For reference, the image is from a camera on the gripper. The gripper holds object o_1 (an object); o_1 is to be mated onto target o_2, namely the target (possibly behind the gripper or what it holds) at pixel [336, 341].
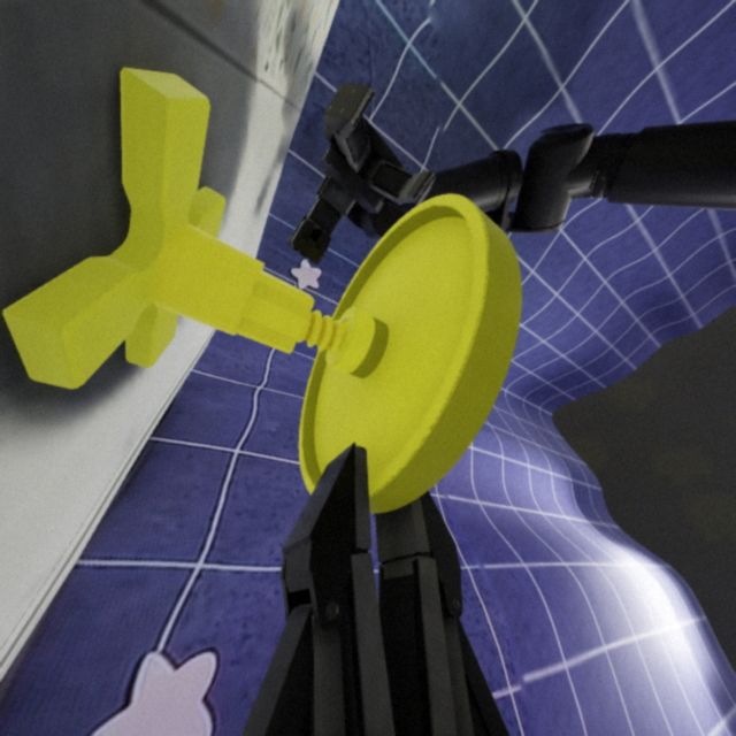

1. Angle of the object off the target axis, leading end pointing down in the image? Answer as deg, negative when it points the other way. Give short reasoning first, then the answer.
Leading end at [339, 336]
30 mm back along its center line: [377, 353]
If it were straight, that would be at [377, 353]
The difference has a component of 0.5 px up in the image
At about 1.44 px/mm, that's 0.5 / 1.44 = 0.3 mm
Its back end leans asin(0.3 / 30) = 1° that way, so its leading end points down in the image
Answer: 1
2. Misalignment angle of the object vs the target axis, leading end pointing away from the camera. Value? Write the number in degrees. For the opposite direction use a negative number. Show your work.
Leading end at [339, 336]
30 mm back along its center line: [377, 353]
If it were straight, that would be at [377, 353]
The difference has a component of 0.2 px toward the camera
At about 0.64 px/mm, that's 0.2 / 0.64 = 0.3 mm
Its back end leans asin(0.3 / 30) = 1° that way, so its leading end points away from the camera
Answer: 1
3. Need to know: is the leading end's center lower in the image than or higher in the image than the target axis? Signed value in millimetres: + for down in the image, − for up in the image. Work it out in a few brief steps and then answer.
Leading end at [339, 336], target at [336, 341]
Gap along the axis ≈ 2.8 mm
Pushed straight on, it lands at [335, 334]
Its miss has a component of 6.2 px up in the image
Scale that way ≈ 1.59 px/mm
Offset = 6.2 / 1.59 = 3.9 mm
Answer: -3.9
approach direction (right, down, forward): [-0.83, -0.35, -0.43]
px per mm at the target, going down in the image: 1.6
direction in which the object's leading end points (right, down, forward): [-0.84, -0.34, -0.42]
